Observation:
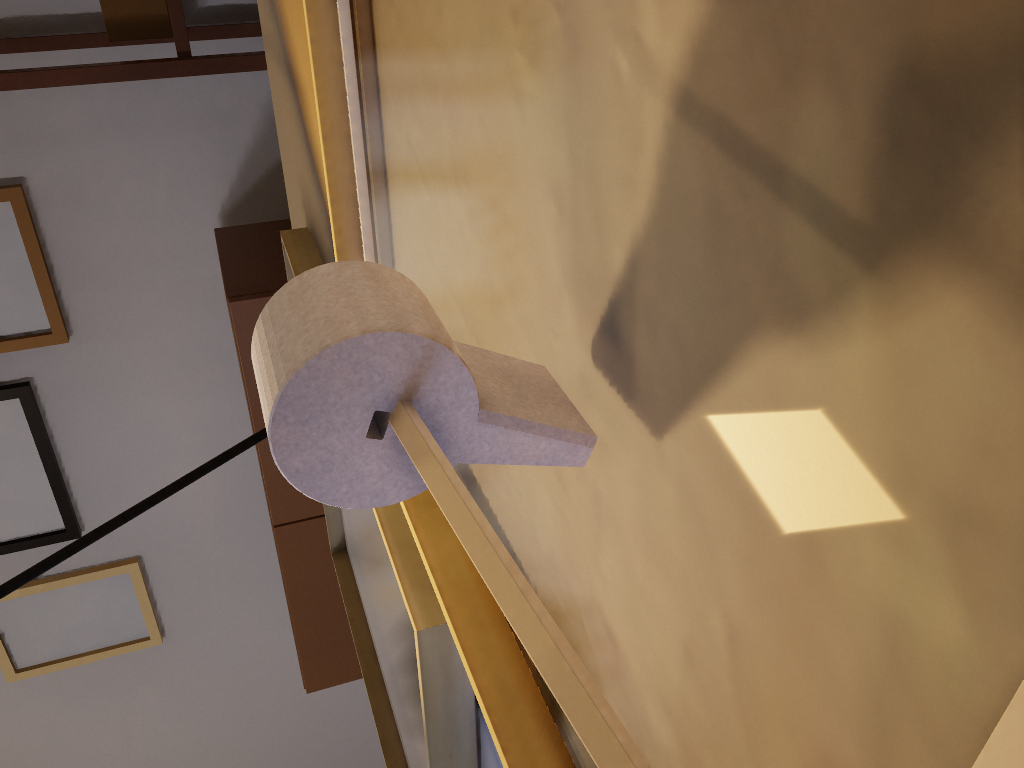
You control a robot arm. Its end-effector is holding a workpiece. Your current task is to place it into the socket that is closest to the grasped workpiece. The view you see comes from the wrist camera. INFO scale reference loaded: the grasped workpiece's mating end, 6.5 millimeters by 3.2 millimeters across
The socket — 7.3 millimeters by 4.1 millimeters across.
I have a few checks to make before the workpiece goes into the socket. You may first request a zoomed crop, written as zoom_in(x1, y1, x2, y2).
zoom_in(300, 380, 440, 520)
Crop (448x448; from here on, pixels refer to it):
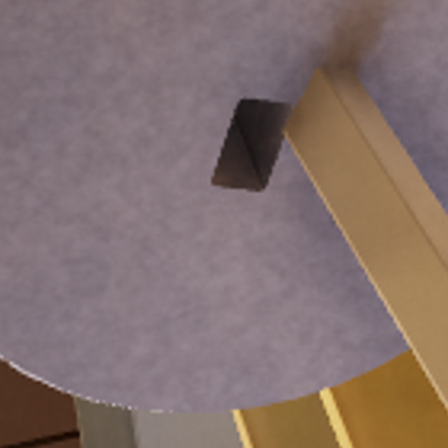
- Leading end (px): (319, 103)
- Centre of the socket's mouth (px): (252, 145)
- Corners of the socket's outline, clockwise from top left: (239, 96), (296, 104), (264, 192), (209, 185)
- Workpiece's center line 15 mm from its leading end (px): (398, 224)
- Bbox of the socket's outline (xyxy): [209, 96, 296, 192]
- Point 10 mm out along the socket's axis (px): (285, 227)
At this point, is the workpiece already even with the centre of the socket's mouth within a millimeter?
Yes
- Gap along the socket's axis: 0.5 mm
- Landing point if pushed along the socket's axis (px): (317, 99)
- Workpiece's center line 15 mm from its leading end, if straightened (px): (374, 227)
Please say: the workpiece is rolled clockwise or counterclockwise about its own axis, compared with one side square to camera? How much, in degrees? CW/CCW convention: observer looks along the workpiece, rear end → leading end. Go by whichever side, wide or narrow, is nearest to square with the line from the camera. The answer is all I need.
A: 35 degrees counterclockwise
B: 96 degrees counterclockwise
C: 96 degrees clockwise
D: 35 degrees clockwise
A
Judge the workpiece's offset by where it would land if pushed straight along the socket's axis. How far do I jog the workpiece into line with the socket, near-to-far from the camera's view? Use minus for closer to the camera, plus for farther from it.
+1.4 mm
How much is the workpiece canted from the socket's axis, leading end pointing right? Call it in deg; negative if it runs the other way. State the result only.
-6
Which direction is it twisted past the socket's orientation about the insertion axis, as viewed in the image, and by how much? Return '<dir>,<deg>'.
clockwise,10
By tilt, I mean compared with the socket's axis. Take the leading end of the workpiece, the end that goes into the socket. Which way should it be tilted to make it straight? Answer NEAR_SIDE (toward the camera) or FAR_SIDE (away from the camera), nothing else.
FAR_SIDE
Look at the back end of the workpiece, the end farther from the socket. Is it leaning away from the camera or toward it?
Away
